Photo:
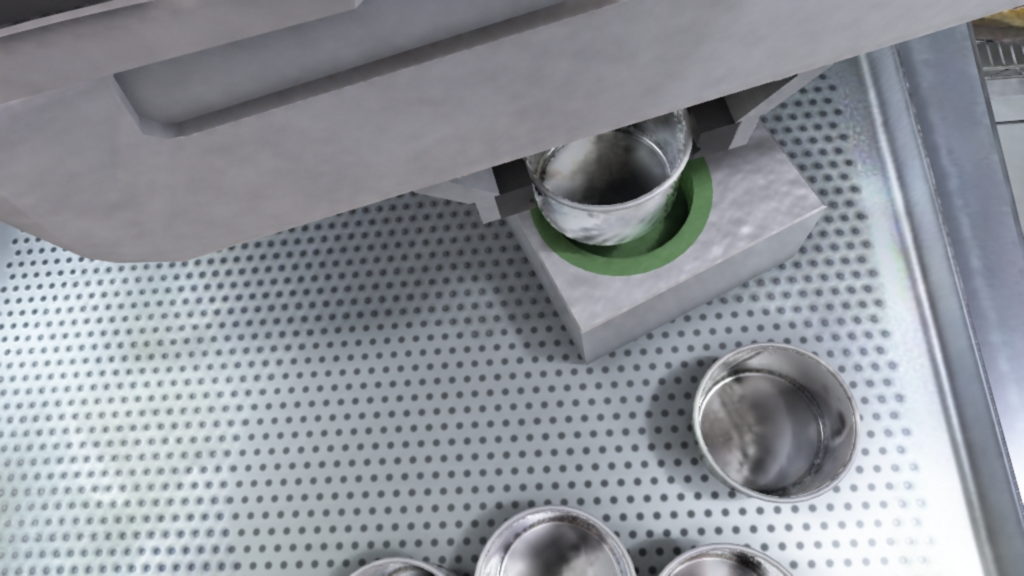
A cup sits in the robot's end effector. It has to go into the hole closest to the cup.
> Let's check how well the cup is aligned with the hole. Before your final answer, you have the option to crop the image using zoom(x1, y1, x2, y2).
zoom(440, 80, 720, 360)
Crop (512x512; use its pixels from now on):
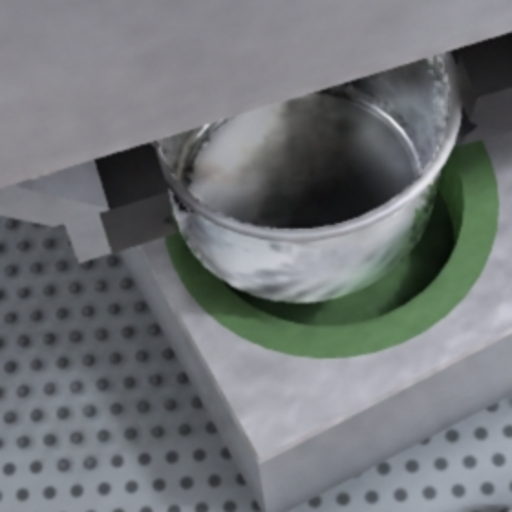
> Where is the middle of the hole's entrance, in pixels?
(327, 202)
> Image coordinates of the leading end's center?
(302, 192)
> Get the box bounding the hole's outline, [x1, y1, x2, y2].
[195, 87, 463, 325]
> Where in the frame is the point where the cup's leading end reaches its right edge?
(433, 188)
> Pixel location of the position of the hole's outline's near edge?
(327, 326)
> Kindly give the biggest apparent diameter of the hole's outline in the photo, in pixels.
269
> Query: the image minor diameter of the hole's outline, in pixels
237
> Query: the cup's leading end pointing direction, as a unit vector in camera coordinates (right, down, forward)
[0.15, 0.39, 0.91]
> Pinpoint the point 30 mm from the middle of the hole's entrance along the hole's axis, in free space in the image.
(329, 98)
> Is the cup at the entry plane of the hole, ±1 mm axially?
No
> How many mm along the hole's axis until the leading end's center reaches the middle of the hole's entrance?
6 mm
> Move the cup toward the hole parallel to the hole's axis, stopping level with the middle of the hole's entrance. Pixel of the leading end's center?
(302, 209)
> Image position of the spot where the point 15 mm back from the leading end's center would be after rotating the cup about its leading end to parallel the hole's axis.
(301, 142)
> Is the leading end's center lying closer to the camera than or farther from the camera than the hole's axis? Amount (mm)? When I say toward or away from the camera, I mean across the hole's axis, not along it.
1 mm closer
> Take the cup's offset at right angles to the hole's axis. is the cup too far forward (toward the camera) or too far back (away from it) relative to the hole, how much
too far forward, 1 mm
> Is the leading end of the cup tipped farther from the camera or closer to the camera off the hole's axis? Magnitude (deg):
4° closer
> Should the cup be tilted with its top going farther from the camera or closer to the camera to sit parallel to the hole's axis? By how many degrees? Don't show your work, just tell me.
4° closer
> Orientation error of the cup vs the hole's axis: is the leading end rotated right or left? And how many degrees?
1° right
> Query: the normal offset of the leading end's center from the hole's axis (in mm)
4
